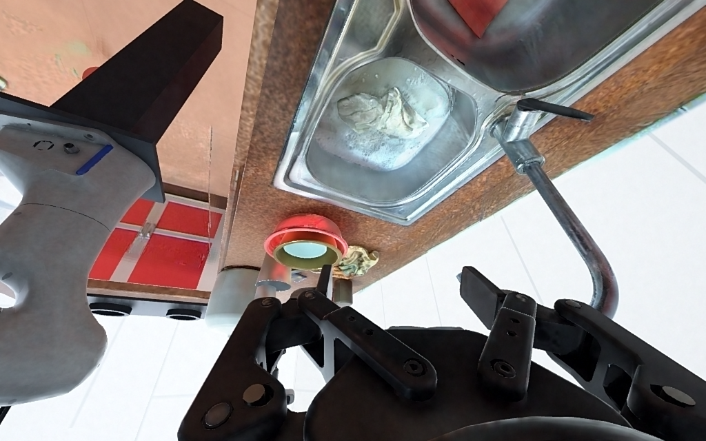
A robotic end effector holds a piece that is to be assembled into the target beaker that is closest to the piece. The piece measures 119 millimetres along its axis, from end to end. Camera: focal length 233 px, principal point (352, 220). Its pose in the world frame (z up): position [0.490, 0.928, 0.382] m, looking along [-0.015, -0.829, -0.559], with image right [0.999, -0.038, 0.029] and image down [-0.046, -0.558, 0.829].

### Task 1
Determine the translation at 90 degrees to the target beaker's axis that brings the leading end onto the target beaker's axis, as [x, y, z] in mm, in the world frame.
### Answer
[19.3, -6.5, 0.0]
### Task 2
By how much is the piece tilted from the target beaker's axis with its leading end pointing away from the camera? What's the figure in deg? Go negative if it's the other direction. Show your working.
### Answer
If it were straight, the piece would be seen about 73° from end-on
It's seen about 73° from end-on
Its back end leans 73 - 73 = 0°
Final answer: 0
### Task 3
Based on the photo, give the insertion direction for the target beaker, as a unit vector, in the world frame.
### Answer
[0.00, 0.00, -1.00]
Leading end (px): (266, 287)
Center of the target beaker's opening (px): (273, 286)
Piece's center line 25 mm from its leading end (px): (265, 295)
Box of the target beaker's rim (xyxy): [255, 280, 290, 291]
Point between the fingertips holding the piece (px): (272, 321)
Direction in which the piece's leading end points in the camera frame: [-0.07, -0.84, 0.54]
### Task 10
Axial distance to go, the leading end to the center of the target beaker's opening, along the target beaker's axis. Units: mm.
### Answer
Hard to tell from this far: about 0 to 44 mm. A closer look would settle it.
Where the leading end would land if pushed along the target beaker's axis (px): (267, 285)
